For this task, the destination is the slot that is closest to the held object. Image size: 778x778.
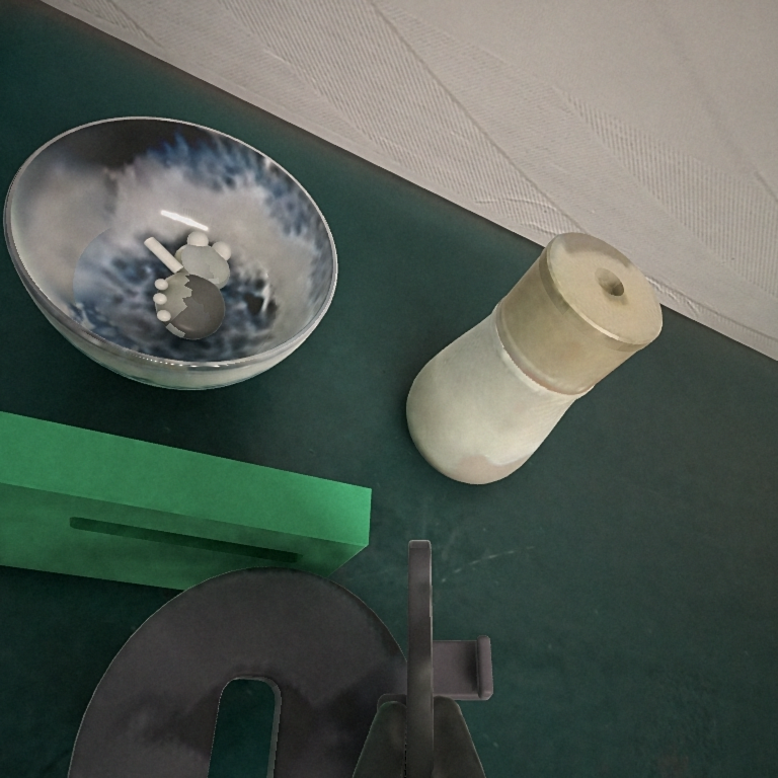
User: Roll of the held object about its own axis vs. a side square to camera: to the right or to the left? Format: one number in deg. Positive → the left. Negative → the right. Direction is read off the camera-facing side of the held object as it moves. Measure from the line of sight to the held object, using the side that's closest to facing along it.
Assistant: -15

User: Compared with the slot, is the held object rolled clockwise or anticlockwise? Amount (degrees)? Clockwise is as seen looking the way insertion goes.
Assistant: Clockwise, 1 degree

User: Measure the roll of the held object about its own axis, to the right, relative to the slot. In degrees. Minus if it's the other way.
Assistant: 1

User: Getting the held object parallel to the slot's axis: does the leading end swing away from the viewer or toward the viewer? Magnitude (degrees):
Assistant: 0 degrees

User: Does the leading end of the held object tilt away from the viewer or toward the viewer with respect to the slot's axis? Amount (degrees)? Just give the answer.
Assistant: 0 degrees

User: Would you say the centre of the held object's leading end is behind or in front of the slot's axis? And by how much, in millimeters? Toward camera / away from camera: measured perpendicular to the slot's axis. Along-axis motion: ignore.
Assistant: Behind, 3 mm

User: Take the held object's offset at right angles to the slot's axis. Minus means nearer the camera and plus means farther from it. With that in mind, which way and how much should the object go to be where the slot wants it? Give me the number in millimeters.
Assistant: -3 mm

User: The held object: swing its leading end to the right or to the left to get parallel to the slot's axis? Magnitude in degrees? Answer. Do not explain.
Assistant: Right, 1 degree

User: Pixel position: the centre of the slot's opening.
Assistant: (191, 541)

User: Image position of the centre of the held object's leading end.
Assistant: (288, 569)

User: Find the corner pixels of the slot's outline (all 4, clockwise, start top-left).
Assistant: (69, 515), (305, 554), (295, 563), (69, 527)

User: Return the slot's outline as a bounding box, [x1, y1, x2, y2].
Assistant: [69, 515, 305, 563]

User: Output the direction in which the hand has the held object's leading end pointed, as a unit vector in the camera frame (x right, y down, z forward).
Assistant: [0.02, -0.84, 0.55]

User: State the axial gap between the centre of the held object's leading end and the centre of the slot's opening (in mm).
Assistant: 4 mm

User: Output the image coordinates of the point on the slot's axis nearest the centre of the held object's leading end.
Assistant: (188, 555)

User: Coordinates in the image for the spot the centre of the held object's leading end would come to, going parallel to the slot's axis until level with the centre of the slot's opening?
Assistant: (290, 556)

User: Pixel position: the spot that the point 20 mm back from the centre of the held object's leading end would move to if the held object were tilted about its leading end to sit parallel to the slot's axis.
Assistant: (278, 644)

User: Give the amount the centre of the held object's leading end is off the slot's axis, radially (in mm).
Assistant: 28 mm
